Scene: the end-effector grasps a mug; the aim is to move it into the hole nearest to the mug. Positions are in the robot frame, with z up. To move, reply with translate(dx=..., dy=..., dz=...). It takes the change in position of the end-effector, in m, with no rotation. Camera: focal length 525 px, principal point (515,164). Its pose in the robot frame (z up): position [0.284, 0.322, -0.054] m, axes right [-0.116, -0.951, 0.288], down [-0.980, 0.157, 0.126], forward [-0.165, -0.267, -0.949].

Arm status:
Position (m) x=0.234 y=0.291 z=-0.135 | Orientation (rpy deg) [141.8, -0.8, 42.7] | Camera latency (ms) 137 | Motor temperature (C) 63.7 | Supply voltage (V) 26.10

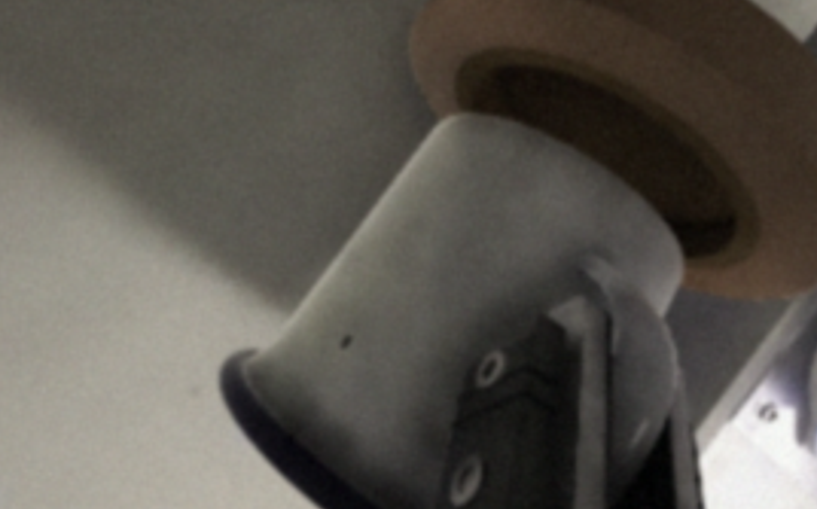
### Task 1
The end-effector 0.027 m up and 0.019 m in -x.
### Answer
translate(dx=-0.019, dy=0.000, dz=0.027)
